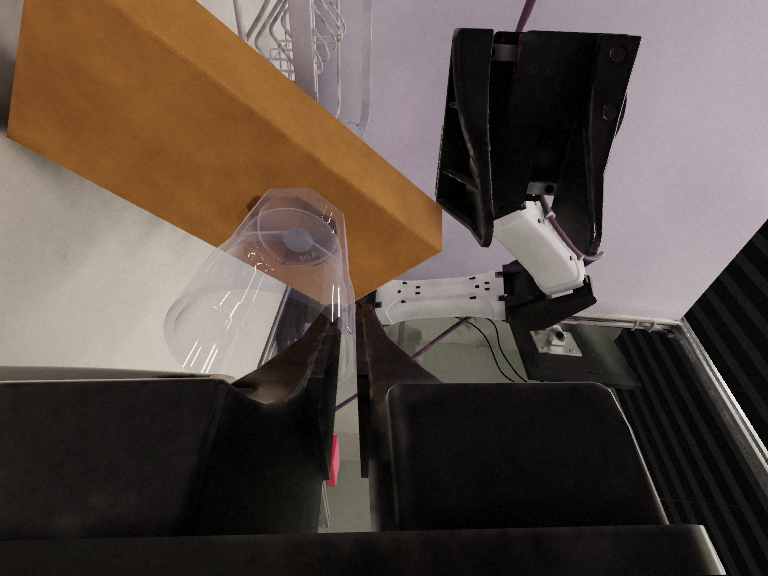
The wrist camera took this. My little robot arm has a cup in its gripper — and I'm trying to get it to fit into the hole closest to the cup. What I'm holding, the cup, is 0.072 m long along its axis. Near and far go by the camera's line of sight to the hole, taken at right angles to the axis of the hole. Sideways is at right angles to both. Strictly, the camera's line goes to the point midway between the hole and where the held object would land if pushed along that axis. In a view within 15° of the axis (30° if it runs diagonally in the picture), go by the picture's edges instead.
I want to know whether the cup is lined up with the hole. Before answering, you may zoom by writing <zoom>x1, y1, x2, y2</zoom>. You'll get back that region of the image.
<zoom>10, 50, 410, 450</zoom>
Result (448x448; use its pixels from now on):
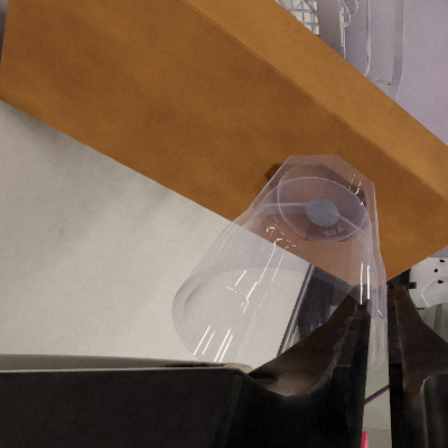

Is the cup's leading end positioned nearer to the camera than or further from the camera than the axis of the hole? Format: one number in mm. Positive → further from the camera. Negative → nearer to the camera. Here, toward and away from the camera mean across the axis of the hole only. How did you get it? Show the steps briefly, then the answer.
Leading end at (323, 201), hole at (312, 206)
Gap along the axis ≈ 7.3 mm
Pushed straight in, it lands at (327, 189)
Its miss has a component of 20.5 px nearer to the camera
Scale that way ≈ 1.51 px/mm
Offset = 20.5 / 1.51 = 13.6 mm
=> -13.6

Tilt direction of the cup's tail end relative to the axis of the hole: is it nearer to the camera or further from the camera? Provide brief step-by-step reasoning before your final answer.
If it were straight, the cup would be seen about 49° from end-on
It's seen about 36° from end-on
Its tail end leans 49 - 36 = 13° nearer to the camera, so its leading end points further from the camera
=> nearer
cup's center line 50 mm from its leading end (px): (299, 286)
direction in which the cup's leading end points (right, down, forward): [0.01, -0.68, 0.73]
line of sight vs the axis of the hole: 49°
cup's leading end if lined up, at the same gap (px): (309, 218)
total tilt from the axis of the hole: 12°
